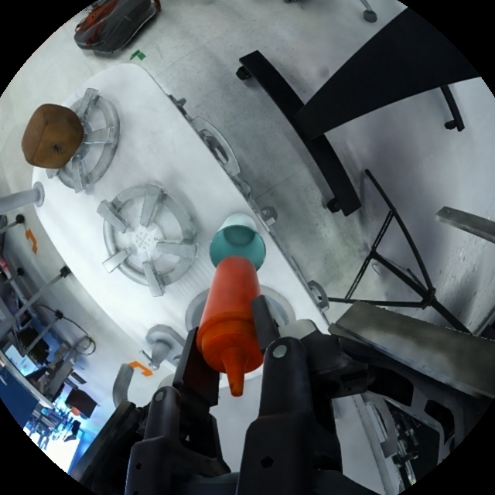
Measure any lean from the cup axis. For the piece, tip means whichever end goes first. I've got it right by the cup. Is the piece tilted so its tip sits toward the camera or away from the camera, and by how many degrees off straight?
Tip away from the camera, 6.1°
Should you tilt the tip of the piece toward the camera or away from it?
toward
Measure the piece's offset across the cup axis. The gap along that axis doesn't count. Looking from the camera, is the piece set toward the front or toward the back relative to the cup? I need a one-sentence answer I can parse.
It is set toward the back.
